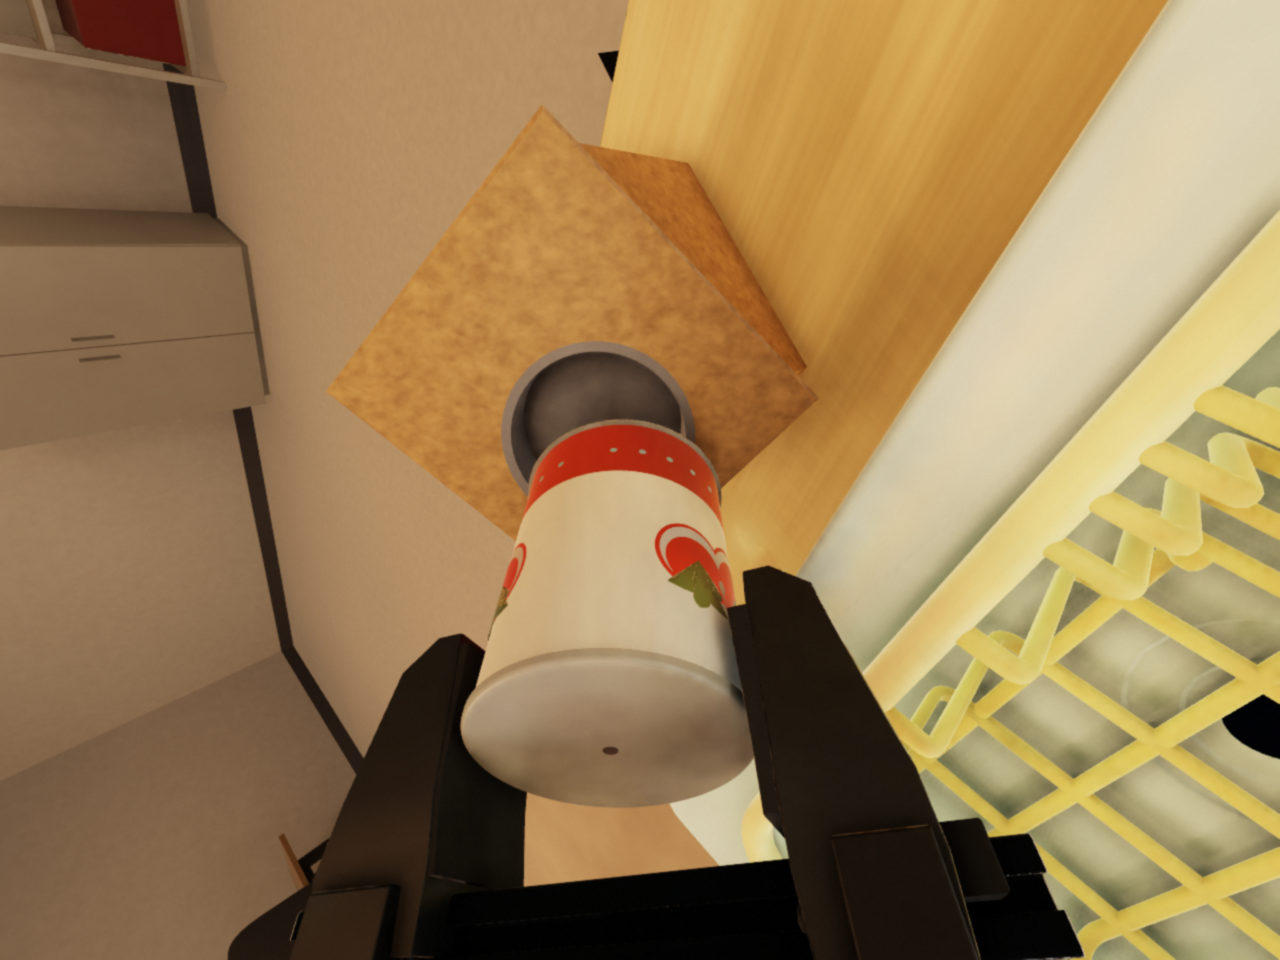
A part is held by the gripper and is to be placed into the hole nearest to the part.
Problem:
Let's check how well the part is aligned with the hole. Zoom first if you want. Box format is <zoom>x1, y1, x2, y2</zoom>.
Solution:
<zoom>170, 210, 840, 880</zoom>
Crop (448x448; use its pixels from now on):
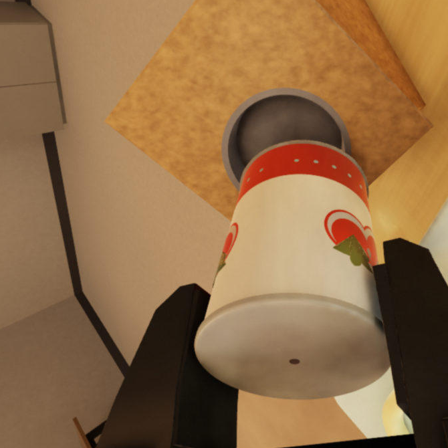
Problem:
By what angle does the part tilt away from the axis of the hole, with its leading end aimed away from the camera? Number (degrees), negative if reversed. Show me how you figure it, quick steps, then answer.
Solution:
If it were straight, the part would be seen about 23° from end-on
It's seen about 40° from end-on
Its tail end leans 40 - 23 = 17° away from the camera, so its leading end points toward the camera
Answer: -17
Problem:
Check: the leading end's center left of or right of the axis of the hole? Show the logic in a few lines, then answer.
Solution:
Leading end at (304,194), hole at (286,154)
Gap along the axis ≈ 21.1 mm
Pushed straight in, it lands at (305,174)
Its miss has a component of 21.6 px right
Scale that way ≈ 2.45 px/mm
Offset = 21.6 / 2.45 = 8.8 mm
Answer: Right
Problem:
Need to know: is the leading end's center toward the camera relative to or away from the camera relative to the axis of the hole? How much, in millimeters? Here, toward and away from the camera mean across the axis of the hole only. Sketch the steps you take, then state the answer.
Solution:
Leading end at (304,194), hole at (286,154)
Gap along the axis ≈ 21.1 mm
Pushed straight in, it lands at (305,174)
Its miss has a component of 17.4 px away from the camera
Scale that way ≈ 2.31 px/mm
Offset = 17.4 / 2.31 = 7.5 mm
Answer: Away, 7.5 mm
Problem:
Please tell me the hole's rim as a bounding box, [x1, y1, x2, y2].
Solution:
[228, 94, 344, 206]
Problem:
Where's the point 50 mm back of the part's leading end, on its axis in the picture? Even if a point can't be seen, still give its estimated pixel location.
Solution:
(296,323)
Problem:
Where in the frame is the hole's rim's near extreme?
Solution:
(294,95)
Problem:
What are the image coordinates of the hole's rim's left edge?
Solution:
(228,145)
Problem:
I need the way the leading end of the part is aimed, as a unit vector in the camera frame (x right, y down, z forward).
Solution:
[0.02, -0.62, 0.79]
